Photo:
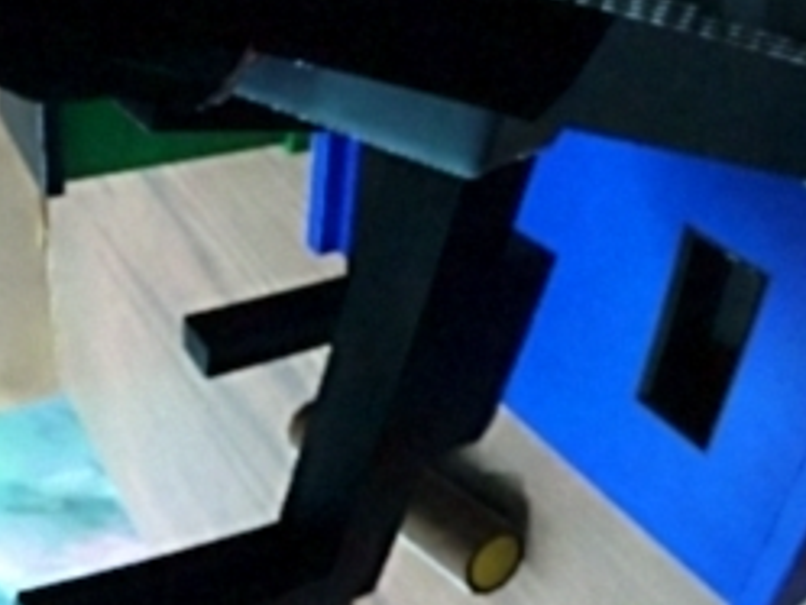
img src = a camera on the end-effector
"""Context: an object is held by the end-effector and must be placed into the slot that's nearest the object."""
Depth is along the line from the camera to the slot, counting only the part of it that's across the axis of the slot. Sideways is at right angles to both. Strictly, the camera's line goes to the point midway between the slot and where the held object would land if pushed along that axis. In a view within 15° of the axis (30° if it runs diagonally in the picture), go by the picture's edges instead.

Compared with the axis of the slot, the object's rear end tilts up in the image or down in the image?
Up
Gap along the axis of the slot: 23.7 mm
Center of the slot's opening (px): (697, 343)
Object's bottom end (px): (500, 326)
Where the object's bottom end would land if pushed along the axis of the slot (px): (669, 264)
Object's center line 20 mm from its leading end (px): (334, 363)
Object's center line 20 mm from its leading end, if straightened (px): (308, 389)
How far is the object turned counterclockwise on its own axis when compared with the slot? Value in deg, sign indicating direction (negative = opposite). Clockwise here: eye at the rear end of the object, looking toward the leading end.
-0.4
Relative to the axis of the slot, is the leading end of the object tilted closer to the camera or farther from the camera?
Farther
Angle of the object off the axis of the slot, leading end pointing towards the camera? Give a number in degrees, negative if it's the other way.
-14.0
